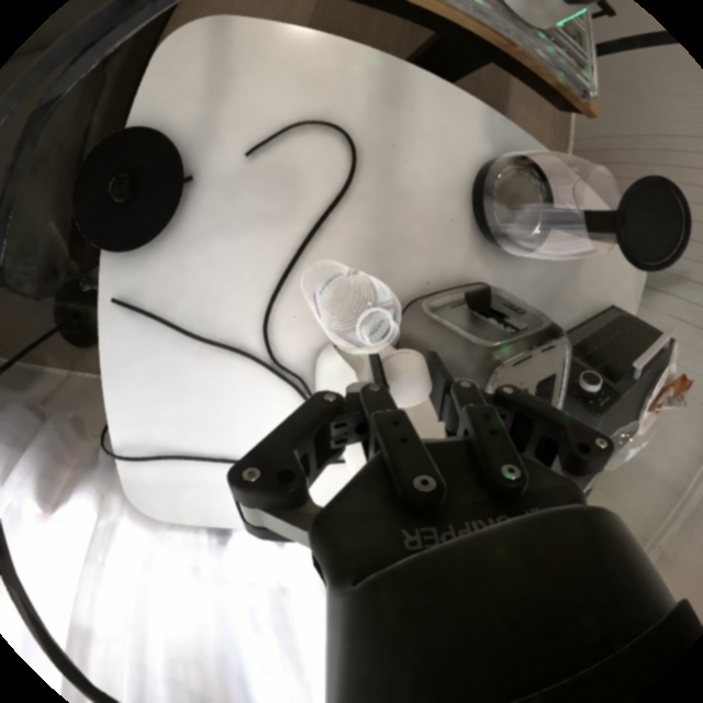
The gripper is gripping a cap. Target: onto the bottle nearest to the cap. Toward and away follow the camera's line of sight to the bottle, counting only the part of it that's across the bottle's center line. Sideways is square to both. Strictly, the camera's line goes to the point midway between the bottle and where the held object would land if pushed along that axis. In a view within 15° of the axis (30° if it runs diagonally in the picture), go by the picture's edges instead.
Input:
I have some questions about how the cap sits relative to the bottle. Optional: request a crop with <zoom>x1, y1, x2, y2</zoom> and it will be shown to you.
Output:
<zoom>330, 320, 450, 440</zoom>
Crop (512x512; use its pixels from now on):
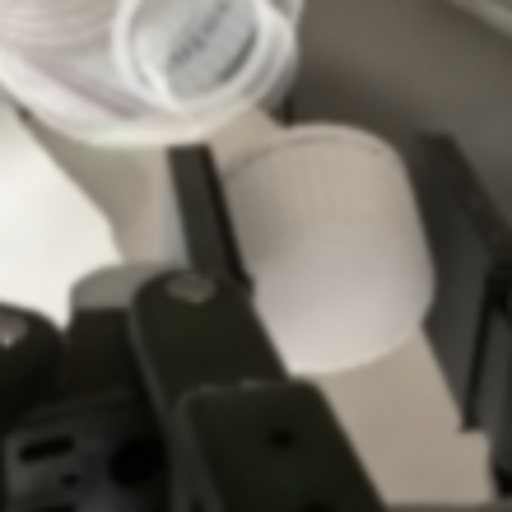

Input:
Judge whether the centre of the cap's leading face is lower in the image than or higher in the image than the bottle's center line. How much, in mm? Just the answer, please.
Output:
lower, 7.0 mm

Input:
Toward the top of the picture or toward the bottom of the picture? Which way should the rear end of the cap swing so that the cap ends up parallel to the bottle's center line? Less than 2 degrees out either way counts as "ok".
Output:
up

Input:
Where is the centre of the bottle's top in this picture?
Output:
[232, 66]

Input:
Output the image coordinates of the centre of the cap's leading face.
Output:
[306, 204]

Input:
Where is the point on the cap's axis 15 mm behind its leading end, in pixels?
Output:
[324, 289]

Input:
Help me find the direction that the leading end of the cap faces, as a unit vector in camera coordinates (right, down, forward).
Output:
[-0.04, -0.66, 0.75]

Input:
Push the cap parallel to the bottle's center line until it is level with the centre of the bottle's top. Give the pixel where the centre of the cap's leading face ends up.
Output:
[202, 100]

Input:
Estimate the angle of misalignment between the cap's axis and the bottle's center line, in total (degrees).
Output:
23 degrees
